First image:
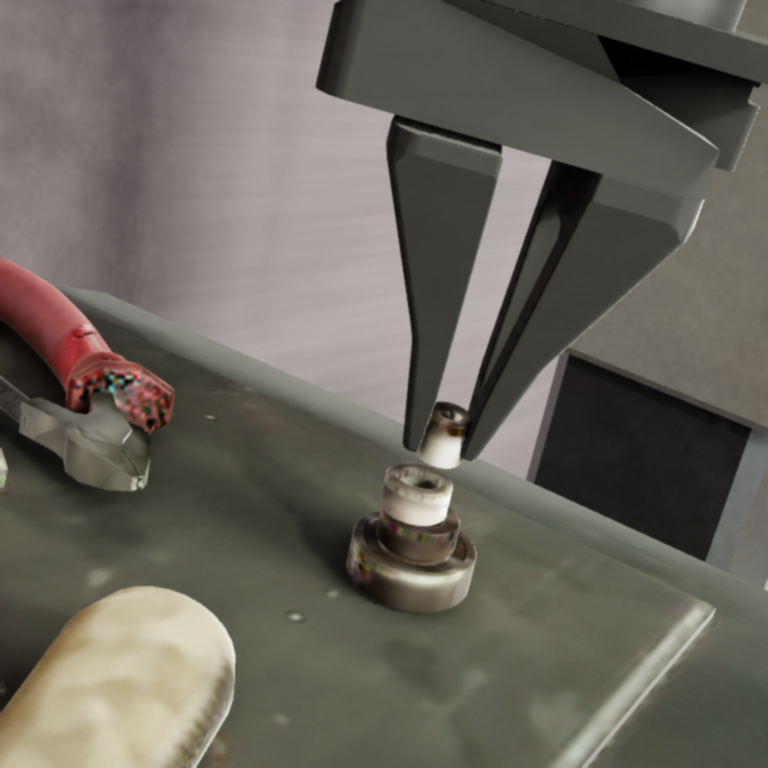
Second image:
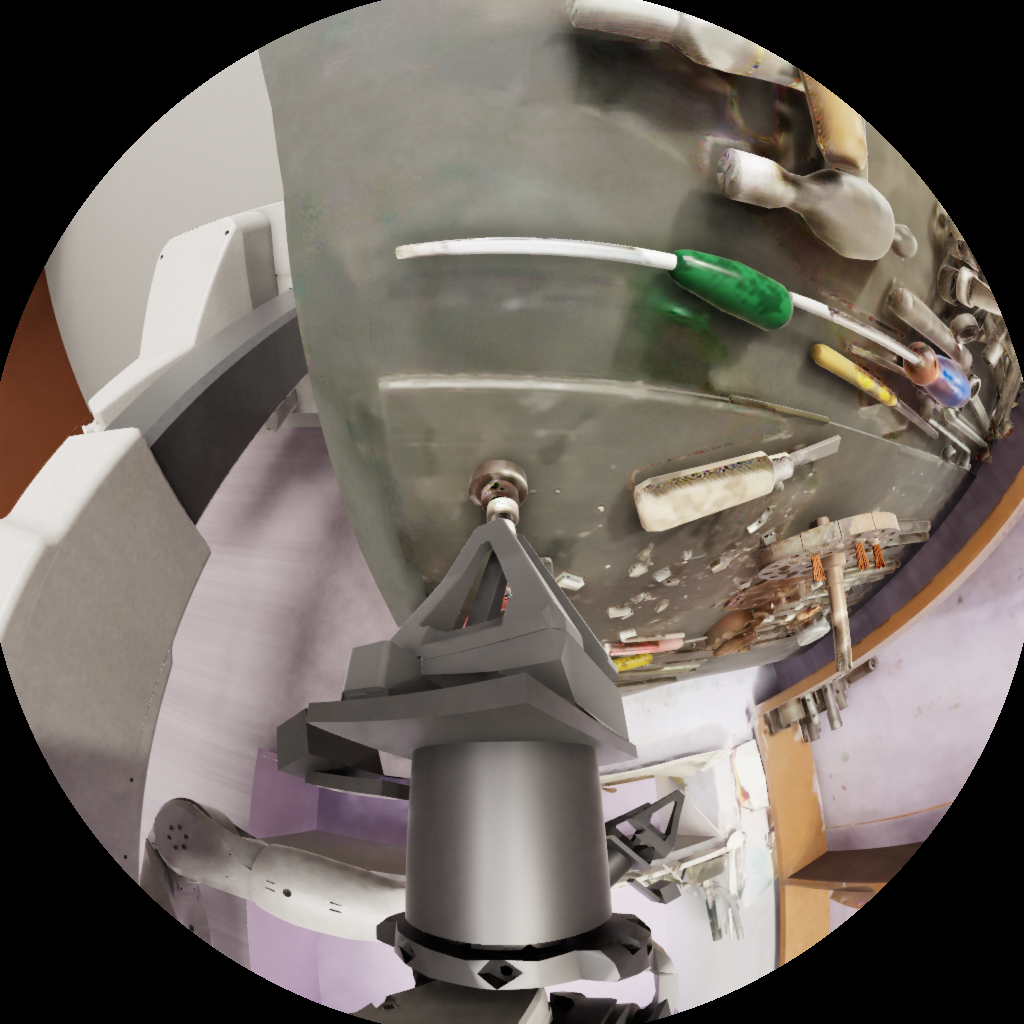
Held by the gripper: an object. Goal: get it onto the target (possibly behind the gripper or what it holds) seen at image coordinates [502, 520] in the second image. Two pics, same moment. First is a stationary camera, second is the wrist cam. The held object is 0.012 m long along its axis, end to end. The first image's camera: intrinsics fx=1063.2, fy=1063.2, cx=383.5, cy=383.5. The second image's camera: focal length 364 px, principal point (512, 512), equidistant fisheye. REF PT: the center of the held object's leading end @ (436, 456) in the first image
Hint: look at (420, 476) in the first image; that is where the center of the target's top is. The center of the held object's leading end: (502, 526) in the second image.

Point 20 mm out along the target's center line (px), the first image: (438, 398)
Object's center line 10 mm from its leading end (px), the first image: (449, 420)
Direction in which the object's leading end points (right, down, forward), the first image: [-0.26, 0.85, 0.45]
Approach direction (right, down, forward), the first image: [-0.19, 0.91, 0.36]
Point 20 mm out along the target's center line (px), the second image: (502, 553)
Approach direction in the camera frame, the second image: [-0.03, -0.73, 0.68]
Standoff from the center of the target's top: 6.4 mm
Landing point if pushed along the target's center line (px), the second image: (502, 516)
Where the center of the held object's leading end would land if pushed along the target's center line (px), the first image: (430, 481)

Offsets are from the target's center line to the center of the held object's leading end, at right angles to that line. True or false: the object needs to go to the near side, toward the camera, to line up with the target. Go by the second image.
False

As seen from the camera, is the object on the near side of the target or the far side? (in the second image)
near

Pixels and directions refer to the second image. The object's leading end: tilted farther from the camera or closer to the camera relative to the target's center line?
Farther

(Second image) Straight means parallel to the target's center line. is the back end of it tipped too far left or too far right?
right

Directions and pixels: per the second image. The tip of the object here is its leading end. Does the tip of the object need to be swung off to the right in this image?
Yes.

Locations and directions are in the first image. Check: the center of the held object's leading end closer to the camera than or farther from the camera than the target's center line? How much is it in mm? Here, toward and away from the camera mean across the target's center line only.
Closer, 1.3 mm
